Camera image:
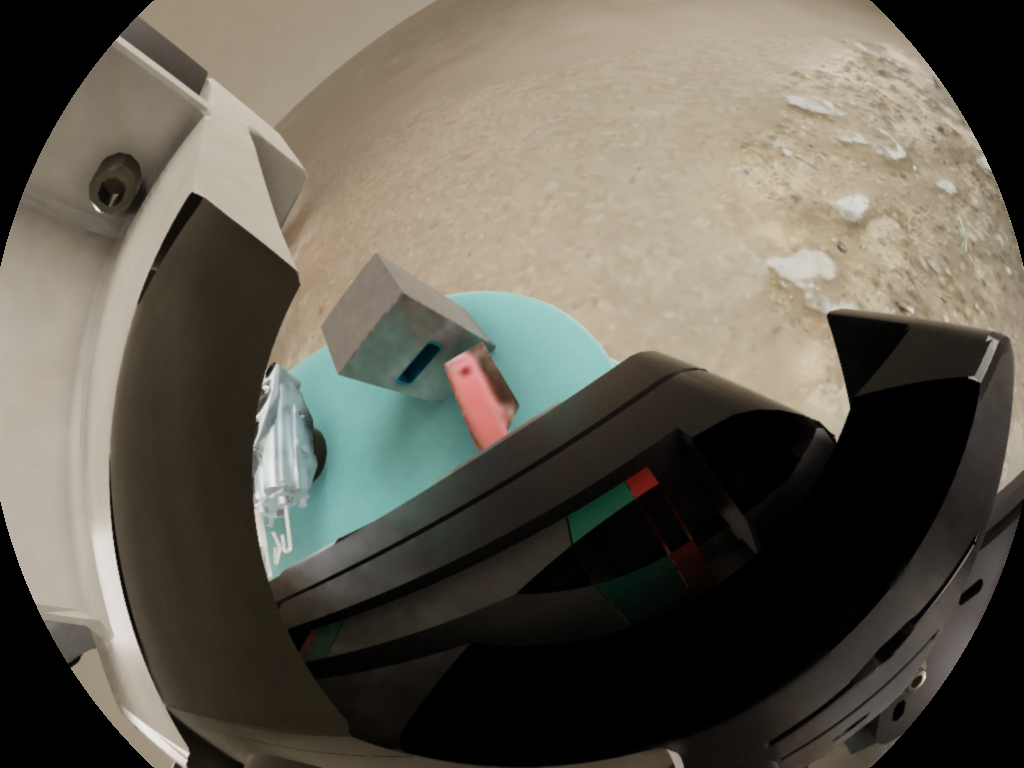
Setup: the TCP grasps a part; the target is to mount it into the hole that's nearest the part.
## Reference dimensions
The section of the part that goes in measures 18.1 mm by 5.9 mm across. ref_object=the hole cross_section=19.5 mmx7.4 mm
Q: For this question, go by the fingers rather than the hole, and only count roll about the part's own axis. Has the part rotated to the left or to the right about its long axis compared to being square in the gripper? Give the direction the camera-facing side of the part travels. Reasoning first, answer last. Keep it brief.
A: Across its leading end, its midline runs from (443, 364) to (483, 344)
Square in the fingers, that would run from (446, 367) to (481, 341)
So it's rolled about 15° to the right
Final answer: right

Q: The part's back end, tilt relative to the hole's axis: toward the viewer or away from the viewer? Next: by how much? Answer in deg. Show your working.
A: Leading end at (463, 354)
30 mm back along its center line: (495, 415)
If it were straight, that would be at (505, 410)
The difference has a component of 1.5 px toward the viewer
At about 1.27 px/mm, that's 1.5 / 1.27 = 1.2 mm
Its back end leans asin(1.2 / 30) = 2° that way, so its leading end points away from the viewer
Final answer: toward, 2 degrees

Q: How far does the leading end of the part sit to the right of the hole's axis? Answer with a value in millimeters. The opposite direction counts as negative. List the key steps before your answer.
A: Leading end at (463, 354), hole at (419, 364)
Gap along the axis ≈ 4.0 mm
Pushed straight in, it lands at (458, 348)
Its miss has a component of 41.7 px to the right
Scale that way ≈ 2.59 px/mm
Offset = 41.7 / 2.59 = 16.1 mm
Final answer: 16.1

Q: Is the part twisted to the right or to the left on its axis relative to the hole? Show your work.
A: Across its leading end, its midline runs from (443, 364) to (483, 344)
Matched to the hole, that would run from (447, 368) to (479, 339)
So it's rolled about 23° to the right
Final answer: right

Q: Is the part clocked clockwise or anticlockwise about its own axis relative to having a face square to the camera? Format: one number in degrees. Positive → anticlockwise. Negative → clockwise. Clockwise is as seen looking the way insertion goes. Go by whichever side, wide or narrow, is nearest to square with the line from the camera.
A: 0

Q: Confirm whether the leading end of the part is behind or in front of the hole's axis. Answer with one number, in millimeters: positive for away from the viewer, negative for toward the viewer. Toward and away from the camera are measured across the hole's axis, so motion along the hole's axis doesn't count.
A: 5.8

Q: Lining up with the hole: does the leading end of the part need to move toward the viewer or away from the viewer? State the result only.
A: toward

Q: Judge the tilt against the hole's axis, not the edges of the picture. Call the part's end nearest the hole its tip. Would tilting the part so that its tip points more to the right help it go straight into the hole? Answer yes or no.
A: no

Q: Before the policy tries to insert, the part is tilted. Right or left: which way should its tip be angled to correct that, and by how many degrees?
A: Left, 8 degrees
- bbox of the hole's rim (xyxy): [397, 342, 441, 384]
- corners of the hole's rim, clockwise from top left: (429, 342), (441, 348), (410, 384), (397, 379)
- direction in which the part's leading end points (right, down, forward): [-0.43, -0.74, 0.52]
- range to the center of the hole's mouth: 13.8 cm
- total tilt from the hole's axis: 8 degrees
